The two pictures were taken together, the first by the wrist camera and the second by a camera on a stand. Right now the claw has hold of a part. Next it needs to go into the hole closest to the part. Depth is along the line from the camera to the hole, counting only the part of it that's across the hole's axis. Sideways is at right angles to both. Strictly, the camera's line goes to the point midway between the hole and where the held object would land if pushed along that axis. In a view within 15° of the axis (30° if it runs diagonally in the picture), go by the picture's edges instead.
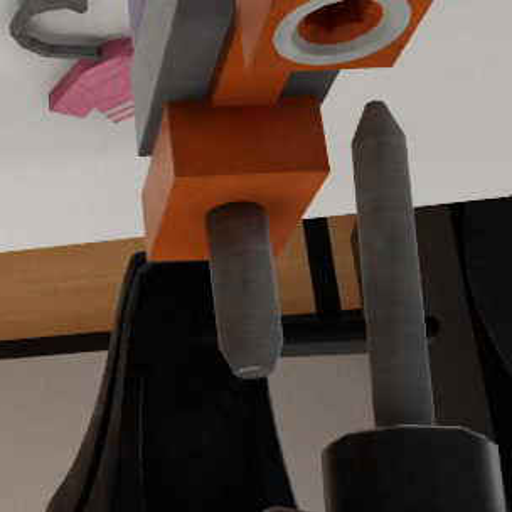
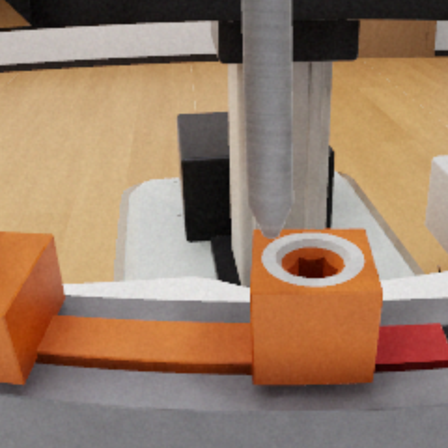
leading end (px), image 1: (374, 103)
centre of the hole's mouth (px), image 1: (340, 28)
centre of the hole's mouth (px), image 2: (313, 257)
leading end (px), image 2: (271, 236)
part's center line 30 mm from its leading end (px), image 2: (266, 8)
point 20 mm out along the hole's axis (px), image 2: (318, 128)
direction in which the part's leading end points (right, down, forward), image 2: [0.00, 0.96, 0.28]
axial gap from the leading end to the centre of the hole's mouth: 6 mm
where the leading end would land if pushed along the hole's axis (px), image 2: (271, 275)
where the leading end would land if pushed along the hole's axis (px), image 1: (366, 56)
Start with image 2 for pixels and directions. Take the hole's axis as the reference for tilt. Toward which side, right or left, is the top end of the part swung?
left
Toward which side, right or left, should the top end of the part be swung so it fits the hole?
right
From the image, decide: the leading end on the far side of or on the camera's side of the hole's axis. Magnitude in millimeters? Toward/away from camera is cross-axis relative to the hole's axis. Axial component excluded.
camera's side, 5 mm
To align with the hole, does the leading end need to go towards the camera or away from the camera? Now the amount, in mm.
away, 5 mm
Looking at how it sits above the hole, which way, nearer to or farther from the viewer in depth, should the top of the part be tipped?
Toward the viewer
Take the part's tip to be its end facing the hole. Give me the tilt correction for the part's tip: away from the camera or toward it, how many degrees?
Away from the camera, 4°
